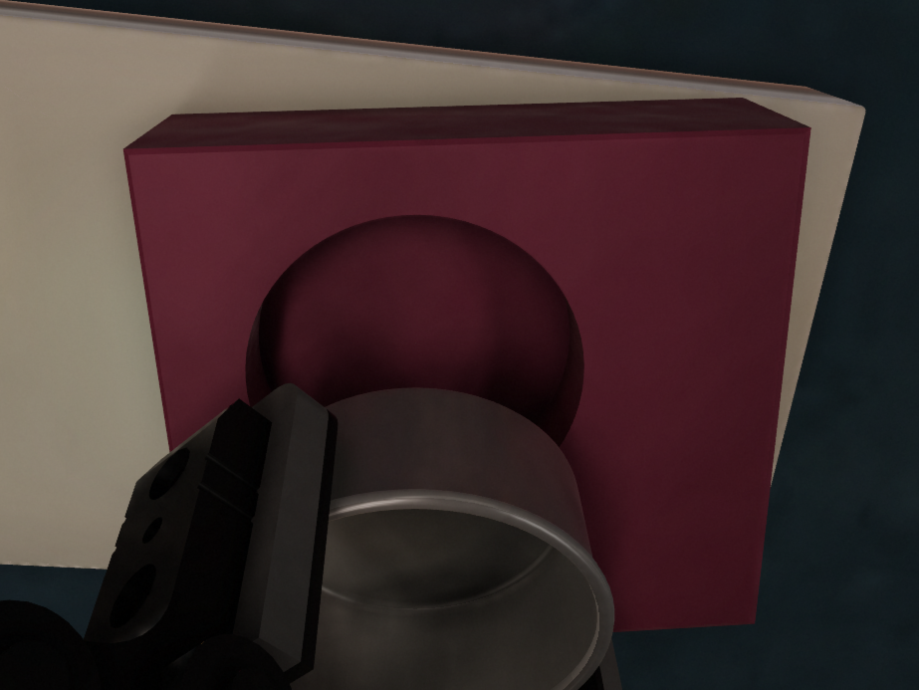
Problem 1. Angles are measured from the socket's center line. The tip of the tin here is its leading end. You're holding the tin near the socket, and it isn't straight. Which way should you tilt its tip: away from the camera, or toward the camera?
away
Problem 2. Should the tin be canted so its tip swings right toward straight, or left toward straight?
Left
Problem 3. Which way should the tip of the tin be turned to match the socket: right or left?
Left
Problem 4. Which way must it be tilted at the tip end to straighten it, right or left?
left
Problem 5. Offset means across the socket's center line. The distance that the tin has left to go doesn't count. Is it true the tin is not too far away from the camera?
No
